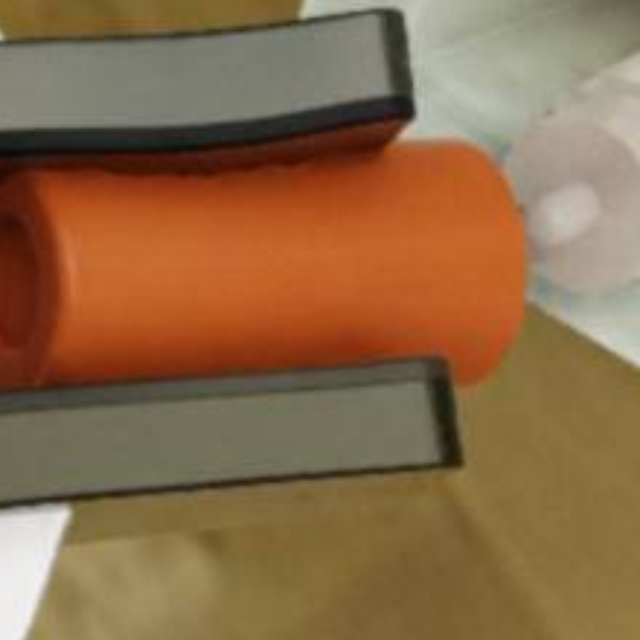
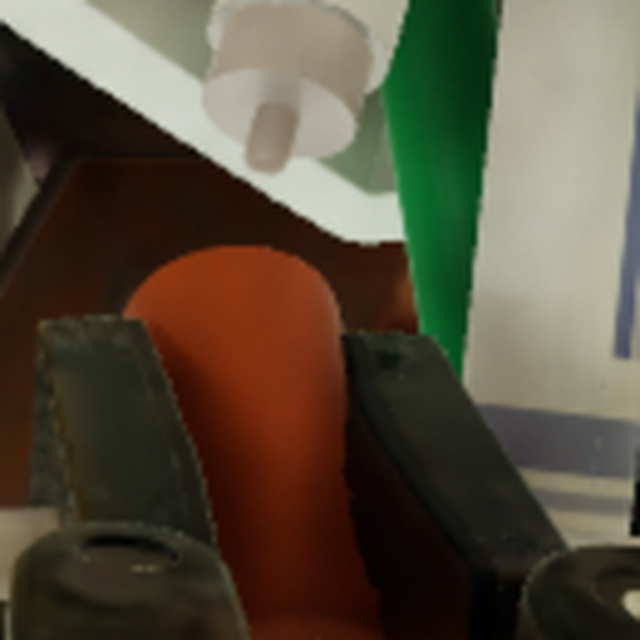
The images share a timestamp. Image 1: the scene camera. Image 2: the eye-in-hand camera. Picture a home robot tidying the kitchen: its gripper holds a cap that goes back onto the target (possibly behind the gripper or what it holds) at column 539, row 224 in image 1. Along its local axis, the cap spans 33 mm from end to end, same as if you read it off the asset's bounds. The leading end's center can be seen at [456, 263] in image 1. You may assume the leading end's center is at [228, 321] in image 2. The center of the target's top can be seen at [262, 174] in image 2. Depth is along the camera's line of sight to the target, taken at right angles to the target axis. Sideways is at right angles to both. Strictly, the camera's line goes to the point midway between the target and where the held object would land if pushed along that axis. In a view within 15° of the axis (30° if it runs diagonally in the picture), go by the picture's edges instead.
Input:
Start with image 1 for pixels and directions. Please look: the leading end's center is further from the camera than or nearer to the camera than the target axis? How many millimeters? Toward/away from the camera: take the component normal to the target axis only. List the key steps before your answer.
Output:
Image 1: leading end at [456, 263], target at [539, 224]
Image 2: leading end at [228, 321], target at [262, 174]
Let g be the gap along the axis, d the offset away from image 1's camera, and s the offset downward in image 1
s ≈ 0.0 mm
In image 1 it looks 5.8 mm out along the axis: 0.45 g + 0.89 d = 5.8
In image 2 it looks 11.2 mm out along the axis: 0.92 g - 0.39 d + 0.04 s = 11.2
Solving: g = 12.3 mm, d = 0.3 mm
=> further, 0.3 mm
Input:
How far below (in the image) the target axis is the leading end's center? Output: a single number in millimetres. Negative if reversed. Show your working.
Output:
Leading end at [456, 263], target at [539, 224]
Gap along the axis ≈ 12.3 mm
Pushed straight on, it lands at [537, 226]
Its miss has a component of 0.1 px toward the bottom of the picture
Scale that way ≈ 15.38 px/mm
Offset = 0.1 / 15.38 = 0.0 mm
=> 0.0
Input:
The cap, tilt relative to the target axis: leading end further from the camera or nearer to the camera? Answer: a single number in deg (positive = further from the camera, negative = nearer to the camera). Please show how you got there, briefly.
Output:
Leading end at [456, 263]
30 mm back along its center line: [42, 280]
If it were straight, that would be at [235, 365]
The difference has a component of 177.1 px further from the camera
At about 14.56 px/mm, that's 177.1 / 14.56 = 12.2 mm
Its back end leans asin(12.2 / 30) = 24° that way, so its leading end points nearer to the camera
=> -24
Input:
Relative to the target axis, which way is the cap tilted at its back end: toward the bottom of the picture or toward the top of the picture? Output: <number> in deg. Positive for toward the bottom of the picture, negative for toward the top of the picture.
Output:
-18
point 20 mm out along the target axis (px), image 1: [406, 286]
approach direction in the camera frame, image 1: [0.42, -0.19, 0.89]
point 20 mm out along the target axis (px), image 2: [206, 419]
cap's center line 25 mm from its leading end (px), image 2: [272, 586]
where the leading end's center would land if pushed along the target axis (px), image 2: [262, 172]
